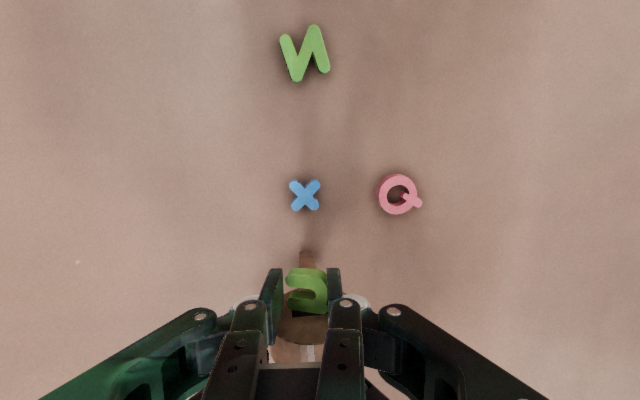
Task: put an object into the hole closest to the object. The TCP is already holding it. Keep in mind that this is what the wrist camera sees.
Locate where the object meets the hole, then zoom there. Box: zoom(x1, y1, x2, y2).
zoom(260, 250, 360, 350)
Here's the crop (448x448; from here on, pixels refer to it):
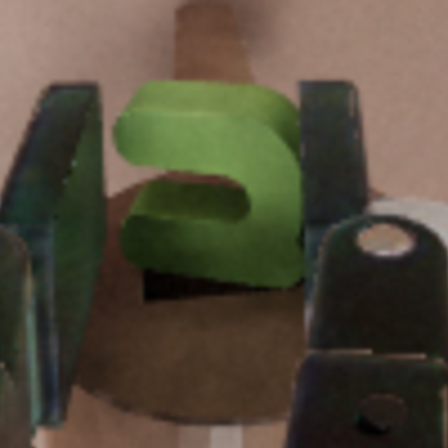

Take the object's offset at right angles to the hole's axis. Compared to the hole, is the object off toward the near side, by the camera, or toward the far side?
Toward the near side, 1.7 mm.

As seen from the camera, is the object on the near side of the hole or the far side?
near

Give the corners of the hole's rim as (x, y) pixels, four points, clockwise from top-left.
(139, 258), (329, 240), (340, 283), (140, 303)

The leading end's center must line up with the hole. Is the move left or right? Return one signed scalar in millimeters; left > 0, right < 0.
-1.5

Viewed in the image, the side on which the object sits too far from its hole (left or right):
Left

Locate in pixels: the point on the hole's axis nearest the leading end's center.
(237, 254)

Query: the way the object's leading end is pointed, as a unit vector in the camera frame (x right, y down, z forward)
[0.07, 0.97, 0.23]

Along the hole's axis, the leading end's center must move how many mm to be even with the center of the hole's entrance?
2.4 mm

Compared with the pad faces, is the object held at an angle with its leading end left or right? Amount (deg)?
Right, 3°

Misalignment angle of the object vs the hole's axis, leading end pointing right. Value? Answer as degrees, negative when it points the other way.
2

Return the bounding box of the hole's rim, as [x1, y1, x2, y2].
[139, 240, 340, 303]

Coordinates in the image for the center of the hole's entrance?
(238, 270)

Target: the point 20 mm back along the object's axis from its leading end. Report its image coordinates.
(213, 121)

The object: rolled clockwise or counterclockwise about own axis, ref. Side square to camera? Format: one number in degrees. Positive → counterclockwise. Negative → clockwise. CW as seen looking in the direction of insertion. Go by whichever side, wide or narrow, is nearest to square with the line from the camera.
-18

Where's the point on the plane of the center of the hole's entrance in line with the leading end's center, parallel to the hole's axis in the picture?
(226, 280)

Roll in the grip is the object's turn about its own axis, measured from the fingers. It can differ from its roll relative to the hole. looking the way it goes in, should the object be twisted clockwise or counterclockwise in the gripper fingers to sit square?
counterclockwise

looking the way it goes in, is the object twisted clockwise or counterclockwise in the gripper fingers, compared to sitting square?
clockwise

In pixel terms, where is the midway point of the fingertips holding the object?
(210, 162)

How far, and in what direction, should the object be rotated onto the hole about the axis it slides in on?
19 degrees counterclockwise

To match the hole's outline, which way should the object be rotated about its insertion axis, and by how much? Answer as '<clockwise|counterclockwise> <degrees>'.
counterclockwise 19

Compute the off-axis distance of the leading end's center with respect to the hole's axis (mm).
2.3 mm
